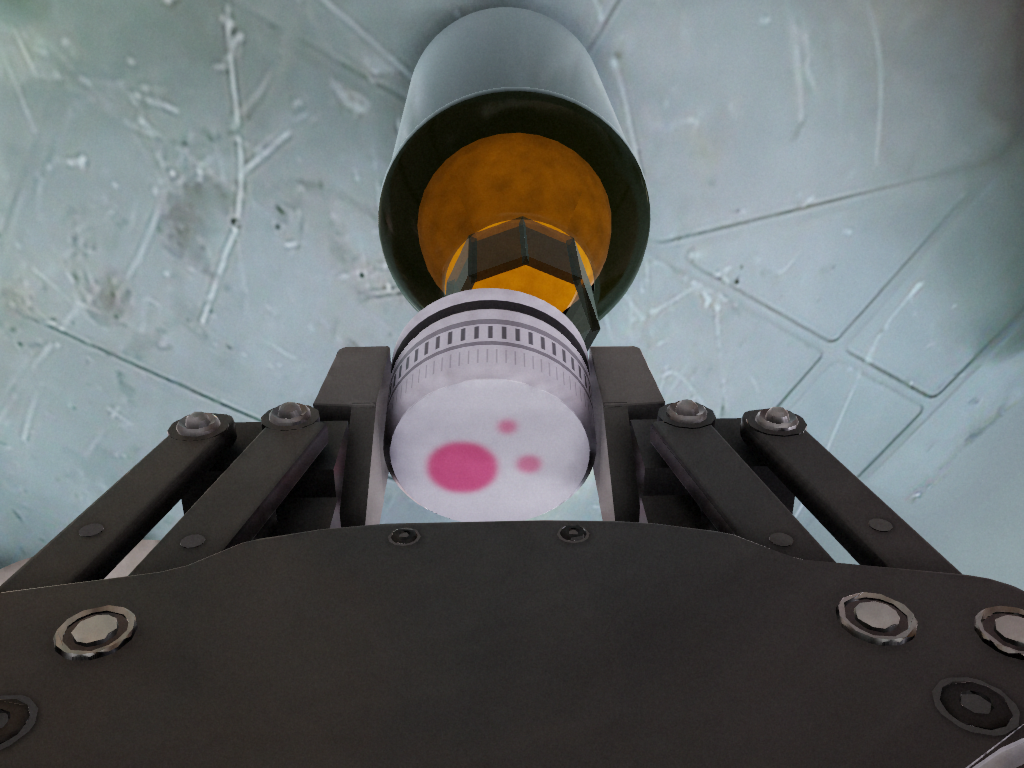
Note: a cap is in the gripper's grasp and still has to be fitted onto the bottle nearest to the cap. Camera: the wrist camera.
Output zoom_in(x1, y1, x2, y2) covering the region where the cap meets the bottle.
zoom_in(340, 130, 770, 560)
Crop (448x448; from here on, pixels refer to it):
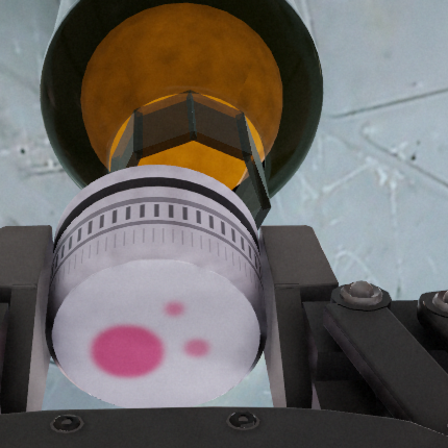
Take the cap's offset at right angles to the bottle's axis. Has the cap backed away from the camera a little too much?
Yes
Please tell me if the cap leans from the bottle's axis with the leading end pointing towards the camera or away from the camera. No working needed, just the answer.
towards
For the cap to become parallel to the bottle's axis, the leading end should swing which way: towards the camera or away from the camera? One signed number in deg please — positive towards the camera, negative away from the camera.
-7
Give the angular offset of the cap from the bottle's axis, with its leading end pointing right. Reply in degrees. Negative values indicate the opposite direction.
1
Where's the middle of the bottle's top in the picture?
(189, 204)
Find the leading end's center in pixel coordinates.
(156, 250)
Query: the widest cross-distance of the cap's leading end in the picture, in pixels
206
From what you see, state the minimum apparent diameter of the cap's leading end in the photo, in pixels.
161
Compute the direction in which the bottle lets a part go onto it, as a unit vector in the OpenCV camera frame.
[-0.03, -0.54, 0.84]
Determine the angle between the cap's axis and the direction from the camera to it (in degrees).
38
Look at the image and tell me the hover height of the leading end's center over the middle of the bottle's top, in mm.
7
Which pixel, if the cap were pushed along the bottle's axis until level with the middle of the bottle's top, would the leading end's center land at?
(156, 225)
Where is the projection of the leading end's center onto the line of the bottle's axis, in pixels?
(191, 228)
